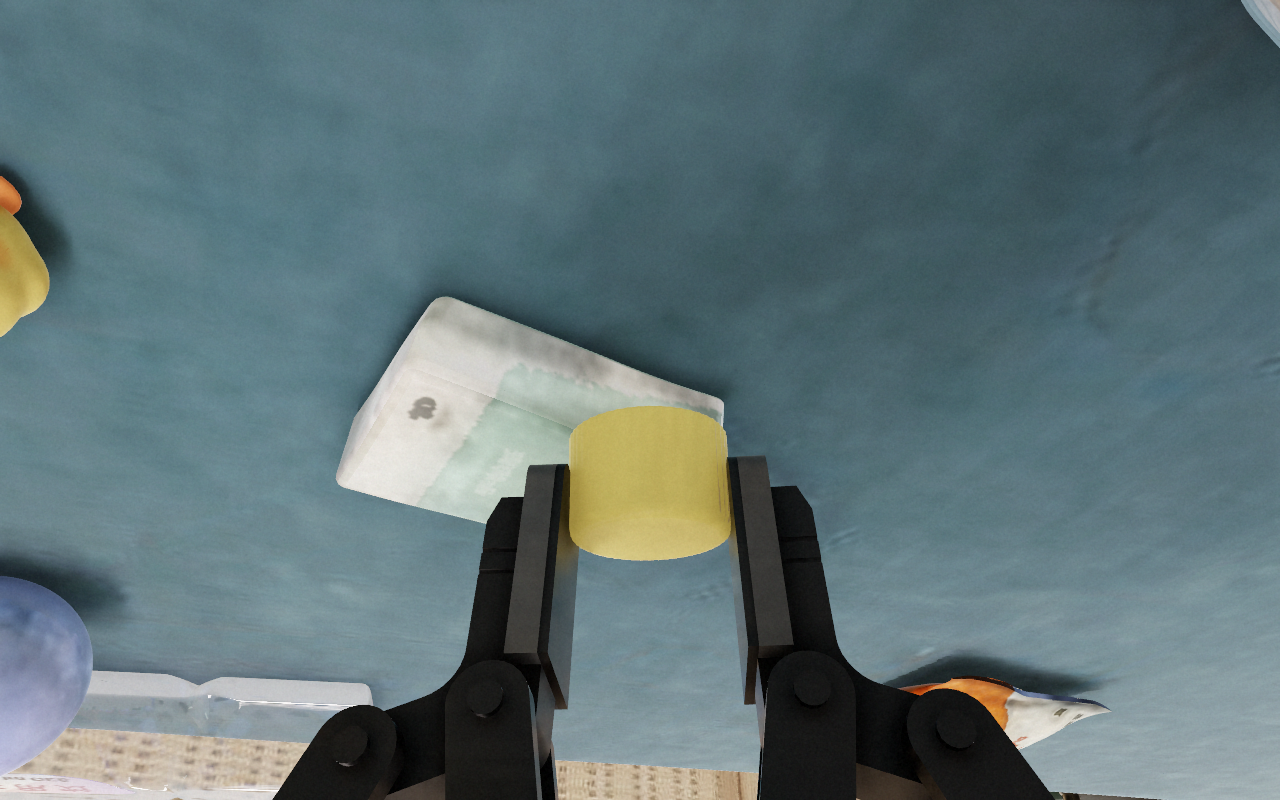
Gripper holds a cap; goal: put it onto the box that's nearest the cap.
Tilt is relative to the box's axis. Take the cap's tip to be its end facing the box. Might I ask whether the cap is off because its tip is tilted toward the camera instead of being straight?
Yes

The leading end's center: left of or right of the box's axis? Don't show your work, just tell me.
right

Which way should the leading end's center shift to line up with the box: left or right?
left

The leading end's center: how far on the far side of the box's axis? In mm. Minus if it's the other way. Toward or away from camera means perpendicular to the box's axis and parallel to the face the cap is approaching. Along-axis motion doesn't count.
-29.4

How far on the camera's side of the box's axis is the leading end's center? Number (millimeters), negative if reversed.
29.4

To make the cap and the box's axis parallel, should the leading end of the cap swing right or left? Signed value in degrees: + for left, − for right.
-1
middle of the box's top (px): [525, 481]
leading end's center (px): [647, 439]
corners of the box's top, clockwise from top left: [406, 369], [720, 475], [608, 560], [331, 488]
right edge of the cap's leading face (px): [725, 440]
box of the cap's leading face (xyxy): [569, 404, 726, 469]
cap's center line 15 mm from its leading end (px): [650, 514]
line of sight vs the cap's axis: 66°
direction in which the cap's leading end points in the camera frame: [-0.02, -0.89, 0.45]
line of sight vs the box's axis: 59°
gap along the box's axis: 7.7 mm
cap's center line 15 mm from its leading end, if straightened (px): [649, 508]
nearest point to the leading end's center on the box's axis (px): [522, 512]
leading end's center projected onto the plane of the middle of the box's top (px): [646, 407]
